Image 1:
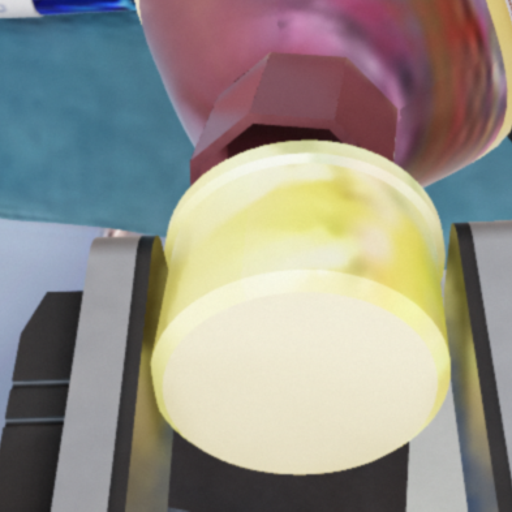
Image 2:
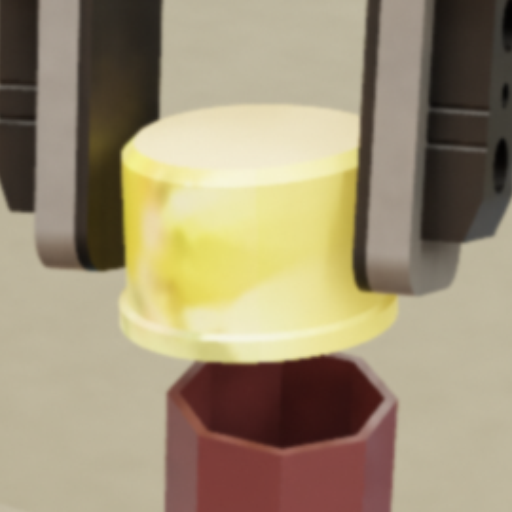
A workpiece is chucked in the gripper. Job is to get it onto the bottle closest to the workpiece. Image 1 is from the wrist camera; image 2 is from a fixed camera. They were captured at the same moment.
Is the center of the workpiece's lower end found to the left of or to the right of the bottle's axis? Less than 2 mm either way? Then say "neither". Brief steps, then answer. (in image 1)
Leading end at [305, 248], bottle at [289, 206]
Gap along the axis ≈ 9.9 mm
Pushed straight on, it lands at [314, 206]
Its miss has a component of 24.2 px right
Scale that way ≈ 7.75 px/mm
Offset = 24.2 / 7.75 = 3.1 mm
Final answer: Right

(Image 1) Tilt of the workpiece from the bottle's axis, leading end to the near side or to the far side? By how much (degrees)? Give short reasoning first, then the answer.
If it were straight, the workpiece would be seen about 34° from end-on
It's seen about 40° from end-on
Its back end leans 40 - 34 = 6° to the far side, so its leading end points to the near side
Final answer: Near side, 6°

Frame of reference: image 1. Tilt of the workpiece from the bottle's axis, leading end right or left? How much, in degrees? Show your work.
Leading end at [305, 248]
20 mm back along its center line: [305, 371]
If it were straight, that would be at [282, 354]
The difference has a component of 27.0 px right
At about 9.52 px/mm, that's 27.0 / 9.52 = 2.8 mm
Its back end leans asin(2.8 / 20) = 8° that way, so its leading end points left
Final answer: Left, 8°

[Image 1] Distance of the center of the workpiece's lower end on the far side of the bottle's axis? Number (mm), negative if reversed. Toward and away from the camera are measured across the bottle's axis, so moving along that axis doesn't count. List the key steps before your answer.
Image 1: leading end at [305, 248], bottle at [289, 206]
Image 2: leading end at [259, 318], bottle at [282, 394]
Let g be the gap along the axis, d the offset away from image 1's camera, and s the offset to the right in image 1
s ≈ 3.1 mm
In image 1 it looks 4.5 mm out along the axis: 0.53 g + 0.85 d - 0.02 s = 4.5
In image 2 it looks 9.0 mm out along the axis: 0.86 g + 0.43 d + 0.26 s = 9.0
Solving: g = 9.9 mm, d = -0.8 mm
Final answer: -0.8
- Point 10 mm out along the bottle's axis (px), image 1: [278, 249]
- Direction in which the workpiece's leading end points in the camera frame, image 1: [-0.02, -0.56, 0.83]
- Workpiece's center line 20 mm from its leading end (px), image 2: [252, 157]
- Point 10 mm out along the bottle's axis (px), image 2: [285, 322]
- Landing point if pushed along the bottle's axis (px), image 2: [256, 389]

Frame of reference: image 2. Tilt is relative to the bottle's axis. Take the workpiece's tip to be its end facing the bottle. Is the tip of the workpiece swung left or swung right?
It's swung right.

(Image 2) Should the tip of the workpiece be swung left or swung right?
It should be swung left.
